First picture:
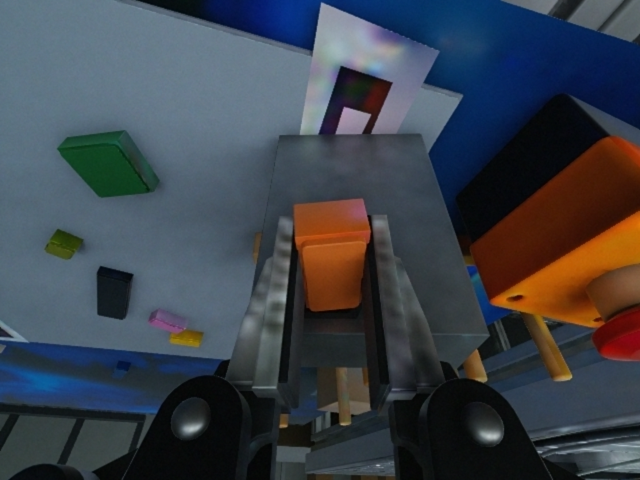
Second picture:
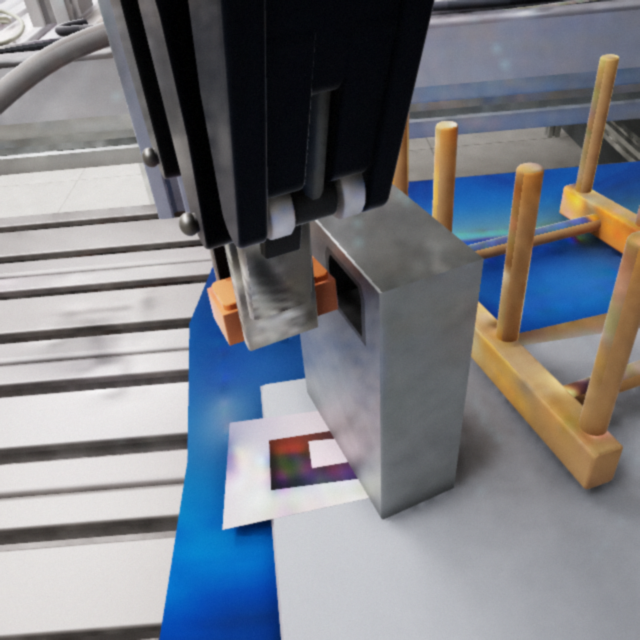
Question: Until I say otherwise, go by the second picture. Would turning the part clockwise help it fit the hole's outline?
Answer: Yes.
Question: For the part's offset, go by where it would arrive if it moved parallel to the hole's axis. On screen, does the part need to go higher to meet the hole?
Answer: No
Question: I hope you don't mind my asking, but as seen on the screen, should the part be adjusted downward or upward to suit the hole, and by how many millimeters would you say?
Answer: Downward, 5.7 mm
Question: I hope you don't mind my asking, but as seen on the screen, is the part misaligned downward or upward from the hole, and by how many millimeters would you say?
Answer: Upward, 5.7 mm
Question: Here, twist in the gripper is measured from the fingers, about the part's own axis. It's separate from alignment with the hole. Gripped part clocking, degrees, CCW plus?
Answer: +6°
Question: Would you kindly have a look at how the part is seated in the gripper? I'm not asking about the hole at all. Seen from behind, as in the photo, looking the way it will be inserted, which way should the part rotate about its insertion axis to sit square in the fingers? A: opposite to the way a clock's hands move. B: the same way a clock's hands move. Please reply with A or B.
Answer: B
